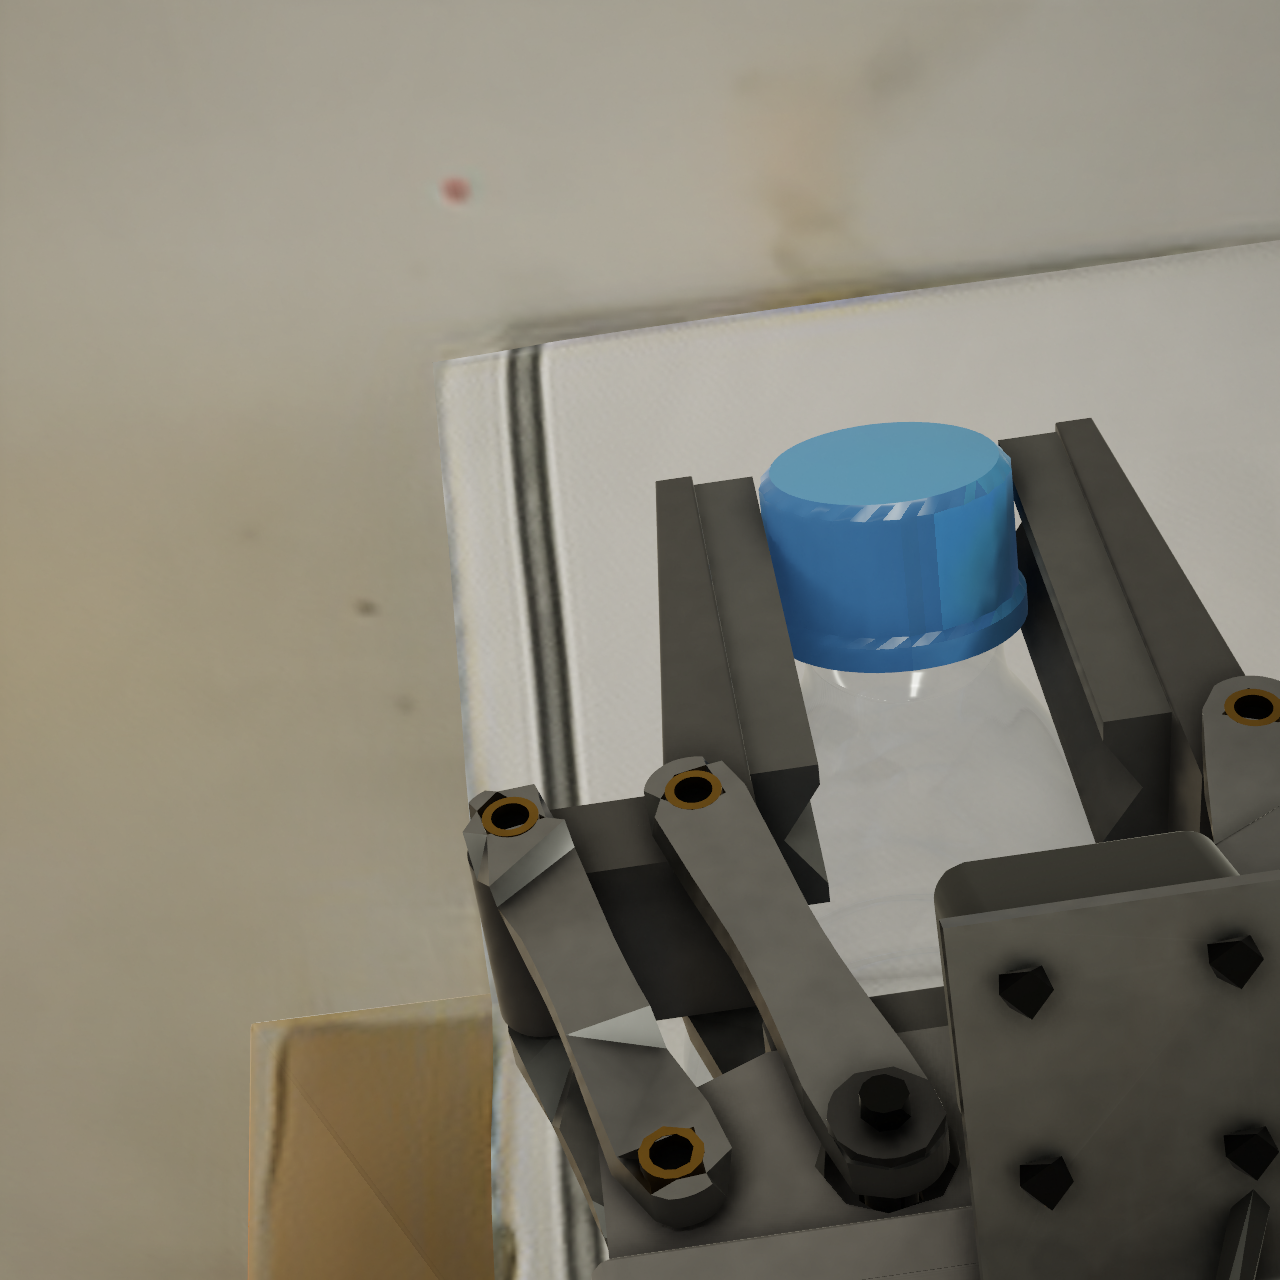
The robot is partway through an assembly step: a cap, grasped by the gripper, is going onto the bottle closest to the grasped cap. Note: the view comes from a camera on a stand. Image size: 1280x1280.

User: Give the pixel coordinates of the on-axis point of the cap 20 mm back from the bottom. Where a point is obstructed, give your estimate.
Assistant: (883, 468)
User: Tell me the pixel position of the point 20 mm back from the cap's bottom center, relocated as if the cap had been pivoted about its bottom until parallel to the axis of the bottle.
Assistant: (887, 501)
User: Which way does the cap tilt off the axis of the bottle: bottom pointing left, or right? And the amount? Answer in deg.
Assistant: 0 degrees
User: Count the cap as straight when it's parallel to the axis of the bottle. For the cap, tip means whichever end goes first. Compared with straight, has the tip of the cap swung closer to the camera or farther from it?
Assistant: closer
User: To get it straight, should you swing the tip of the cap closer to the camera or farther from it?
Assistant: farther
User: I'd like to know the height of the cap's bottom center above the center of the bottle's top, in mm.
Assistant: 6.7 mm
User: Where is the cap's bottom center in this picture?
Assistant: (896, 616)
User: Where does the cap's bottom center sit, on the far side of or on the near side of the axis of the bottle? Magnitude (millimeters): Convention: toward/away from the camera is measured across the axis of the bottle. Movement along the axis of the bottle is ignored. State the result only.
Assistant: Near side, 5.0 mm
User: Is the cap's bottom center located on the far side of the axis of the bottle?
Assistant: No
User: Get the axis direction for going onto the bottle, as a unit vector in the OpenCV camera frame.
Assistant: [0.13, 0.68, 0.72]
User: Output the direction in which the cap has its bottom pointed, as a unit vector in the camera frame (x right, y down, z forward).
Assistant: [0.12, 0.90, 0.41]
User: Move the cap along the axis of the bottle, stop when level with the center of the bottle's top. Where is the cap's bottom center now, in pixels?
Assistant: (899, 652)
